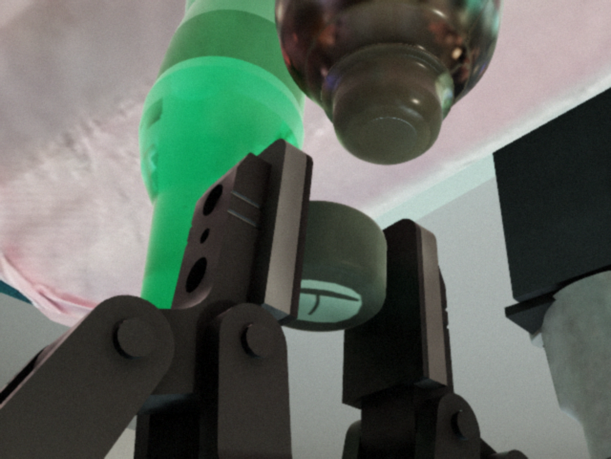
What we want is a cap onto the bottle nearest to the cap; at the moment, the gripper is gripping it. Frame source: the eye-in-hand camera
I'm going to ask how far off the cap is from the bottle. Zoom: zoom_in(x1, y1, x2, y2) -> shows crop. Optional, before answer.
zoom_in(110, 70, 440, 400)
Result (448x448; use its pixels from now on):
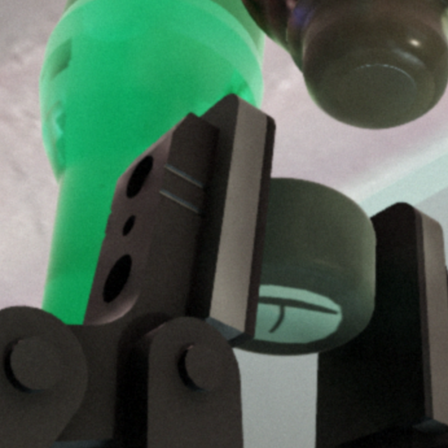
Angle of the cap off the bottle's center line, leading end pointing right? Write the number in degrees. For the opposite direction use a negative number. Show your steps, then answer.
Leading end at [284, 231]
10 mm back along its center line: [280, 285]
If it were straight, that would be at [279, 285]
The difference has a component of 0.7 px right
At about 6.61 px/mm, that's 0.7 / 6.61 = 0.1 mm
Its tail end leans asin(0.1 / 10) = 1° that way, so its leading end points left
Answer: -1
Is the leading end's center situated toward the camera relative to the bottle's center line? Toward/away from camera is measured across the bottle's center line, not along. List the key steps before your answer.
Leading end at [284, 231], bottle at [375, 94]
Gap along the axis ≈ 27.6 mm
Pushed straight on, it lands at [293, 103]
Its miss has a component of 11.4 px away from the camera
Scale that way ≈ 4.02 px/mm
Offset = 11.4 / 4.02 = 2.8 mm
Answer: no
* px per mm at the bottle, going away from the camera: 4.1
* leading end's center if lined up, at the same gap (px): [376, 223]
